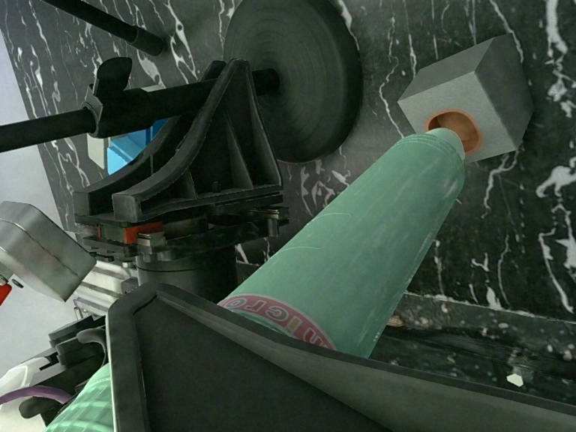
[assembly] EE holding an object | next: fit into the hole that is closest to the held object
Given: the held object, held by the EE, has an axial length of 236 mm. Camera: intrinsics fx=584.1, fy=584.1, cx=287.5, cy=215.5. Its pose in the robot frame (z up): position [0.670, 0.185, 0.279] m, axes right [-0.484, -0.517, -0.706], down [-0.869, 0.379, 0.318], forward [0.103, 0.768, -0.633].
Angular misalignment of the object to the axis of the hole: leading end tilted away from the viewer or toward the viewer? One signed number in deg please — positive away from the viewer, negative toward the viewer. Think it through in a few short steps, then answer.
Leading end at (444, 146)
50 mm back along its center line: (414, 183)
If it were straight, that would be at (404, 216)
The difference has a component of 29.2 px toward the viewer
At about 1.86 px/mm, that's 29.2 / 1.86 = 15.7 mm
Its rear end leans asin(15.7 / 50) = 18° that way, so its leading end points away from the viewer
So: +18
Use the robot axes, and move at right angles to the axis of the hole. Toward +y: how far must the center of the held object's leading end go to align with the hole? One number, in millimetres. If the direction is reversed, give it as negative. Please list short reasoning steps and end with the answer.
Move to the right ≈ 0.7 mm, along [-0.85, -0.40, -0.34]
Move away from the viewer ≈ 1.8 mm, along [-0.36, 0.92, -0.16]
y: 0.7 × -0.4 + 1.8 × 0.92 = 1.4 mm
So: +1.4
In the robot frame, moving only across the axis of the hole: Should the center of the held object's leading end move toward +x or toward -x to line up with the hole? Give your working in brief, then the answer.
Move to the right ≈ 0.7 mm, along [-0.85, -0.40, -0.34]
Move away from the viewer ≈ 1.8 mm, along [-0.36, 0.92, -0.16]
x: 0.7 × -0.85 + 1.8 × -0.36 = -1.2 mm
So: -x
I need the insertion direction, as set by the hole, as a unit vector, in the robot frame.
[0.38, -0.01, -0.92]
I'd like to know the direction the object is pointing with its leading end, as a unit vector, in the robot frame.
[0.20, 0.25, -0.95]
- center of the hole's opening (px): (453, 133)
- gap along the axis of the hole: 13.6 mm
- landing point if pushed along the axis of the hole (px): (453, 130)
